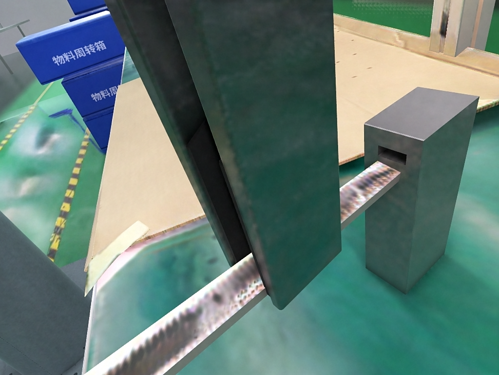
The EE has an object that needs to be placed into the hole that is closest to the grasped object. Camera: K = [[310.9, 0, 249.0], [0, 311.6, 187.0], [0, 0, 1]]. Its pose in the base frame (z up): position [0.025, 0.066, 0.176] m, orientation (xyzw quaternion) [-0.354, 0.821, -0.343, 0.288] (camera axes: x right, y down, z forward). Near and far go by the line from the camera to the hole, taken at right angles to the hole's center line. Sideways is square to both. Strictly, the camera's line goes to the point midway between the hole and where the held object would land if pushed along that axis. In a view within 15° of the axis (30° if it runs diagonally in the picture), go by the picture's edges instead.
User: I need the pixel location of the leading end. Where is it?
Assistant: (388, 170)
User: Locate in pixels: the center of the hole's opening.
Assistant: (391, 155)
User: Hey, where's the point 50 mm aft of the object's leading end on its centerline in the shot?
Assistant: (313, 228)
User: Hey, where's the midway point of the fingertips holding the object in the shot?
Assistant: (283, 257)
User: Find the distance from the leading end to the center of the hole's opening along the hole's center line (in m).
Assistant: 0.0009 m
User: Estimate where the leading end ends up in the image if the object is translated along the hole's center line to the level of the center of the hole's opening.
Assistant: (390, 168)
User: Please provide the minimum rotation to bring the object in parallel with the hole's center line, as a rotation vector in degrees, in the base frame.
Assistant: [-6, 0, -3]
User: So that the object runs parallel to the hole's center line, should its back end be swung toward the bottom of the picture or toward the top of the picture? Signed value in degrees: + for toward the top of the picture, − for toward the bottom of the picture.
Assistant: -1
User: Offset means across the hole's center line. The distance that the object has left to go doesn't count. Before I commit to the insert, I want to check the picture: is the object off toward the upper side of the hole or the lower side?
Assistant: It's off toward the lower side in the picture.
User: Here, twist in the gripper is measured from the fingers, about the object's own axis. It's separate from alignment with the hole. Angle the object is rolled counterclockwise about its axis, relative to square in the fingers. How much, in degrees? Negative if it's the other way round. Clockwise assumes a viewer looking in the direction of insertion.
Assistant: -6
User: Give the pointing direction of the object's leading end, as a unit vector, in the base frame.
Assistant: [0.06, -0.99, -0.10]
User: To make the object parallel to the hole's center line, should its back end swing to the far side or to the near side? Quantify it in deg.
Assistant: far side, 7°
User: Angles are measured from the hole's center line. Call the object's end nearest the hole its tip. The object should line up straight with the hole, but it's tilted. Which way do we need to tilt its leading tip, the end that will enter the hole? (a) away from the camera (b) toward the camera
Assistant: b
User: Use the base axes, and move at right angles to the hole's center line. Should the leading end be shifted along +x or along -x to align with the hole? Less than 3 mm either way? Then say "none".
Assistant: none
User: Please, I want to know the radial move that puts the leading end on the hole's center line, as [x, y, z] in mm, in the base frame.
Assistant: [-0.3, 0.0, 7.5]
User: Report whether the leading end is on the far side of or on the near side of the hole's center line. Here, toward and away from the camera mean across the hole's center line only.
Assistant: far side
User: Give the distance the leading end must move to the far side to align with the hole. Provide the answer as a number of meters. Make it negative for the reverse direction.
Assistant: -0.0062
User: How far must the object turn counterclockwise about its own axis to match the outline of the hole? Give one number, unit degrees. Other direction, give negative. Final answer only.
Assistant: 5
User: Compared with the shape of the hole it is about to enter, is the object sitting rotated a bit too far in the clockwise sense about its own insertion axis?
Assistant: Yes
